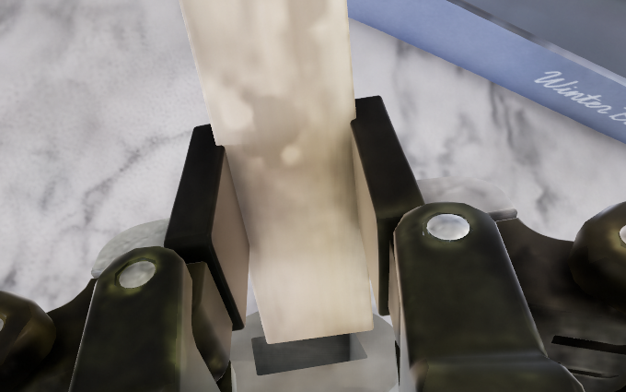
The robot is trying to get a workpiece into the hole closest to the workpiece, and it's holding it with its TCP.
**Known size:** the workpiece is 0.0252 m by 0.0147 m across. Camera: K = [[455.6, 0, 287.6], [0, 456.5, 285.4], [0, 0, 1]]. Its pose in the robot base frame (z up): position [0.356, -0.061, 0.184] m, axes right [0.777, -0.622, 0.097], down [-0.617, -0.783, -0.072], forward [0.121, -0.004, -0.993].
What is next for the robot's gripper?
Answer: Swing the workpiece's rear end 5.3 degrees to the right and 6.8 degrees away from the viewer, pivoting on its leading end. Twist it 9.5 degrees anticlockwise, as seen from its rear end. Shift the workpiece 3.2 mm to the left and 1.8 mm toward the viewer. Then slide it straight in.
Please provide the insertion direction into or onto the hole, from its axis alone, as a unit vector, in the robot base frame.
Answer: [-0.43, -0.74, -0.51]
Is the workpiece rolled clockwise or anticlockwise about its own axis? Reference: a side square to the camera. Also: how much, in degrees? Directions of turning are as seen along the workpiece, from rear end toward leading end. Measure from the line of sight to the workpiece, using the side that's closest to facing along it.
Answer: 2.3 degrees clockwise
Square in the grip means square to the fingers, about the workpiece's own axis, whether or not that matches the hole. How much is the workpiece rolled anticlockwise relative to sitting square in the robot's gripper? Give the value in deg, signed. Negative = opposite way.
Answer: 1.0
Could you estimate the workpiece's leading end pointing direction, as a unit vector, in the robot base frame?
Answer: [-0.31, -0.75, -0.59]
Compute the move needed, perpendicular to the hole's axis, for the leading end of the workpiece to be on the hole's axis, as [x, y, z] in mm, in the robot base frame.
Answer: [-3.3, 1.2, 1.1]
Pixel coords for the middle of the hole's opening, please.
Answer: (306, 347)
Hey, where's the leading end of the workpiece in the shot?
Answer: (318, 319)
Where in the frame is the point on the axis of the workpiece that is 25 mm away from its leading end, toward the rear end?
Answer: (303, 229)
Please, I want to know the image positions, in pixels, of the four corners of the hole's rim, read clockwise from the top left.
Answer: (250, 338), (349, 323), (368, 358), (257, 376)
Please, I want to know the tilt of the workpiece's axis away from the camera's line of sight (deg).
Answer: 51.7
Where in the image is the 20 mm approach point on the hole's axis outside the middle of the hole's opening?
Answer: (301, 275)
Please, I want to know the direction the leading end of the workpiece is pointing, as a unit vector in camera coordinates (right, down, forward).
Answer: [0.17, 0.82, 0.55]
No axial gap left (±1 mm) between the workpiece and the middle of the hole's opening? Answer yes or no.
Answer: No
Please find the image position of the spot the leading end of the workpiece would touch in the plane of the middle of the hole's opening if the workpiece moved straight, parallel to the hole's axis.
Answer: (319, 342)
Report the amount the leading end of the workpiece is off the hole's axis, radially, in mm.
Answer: 3.7
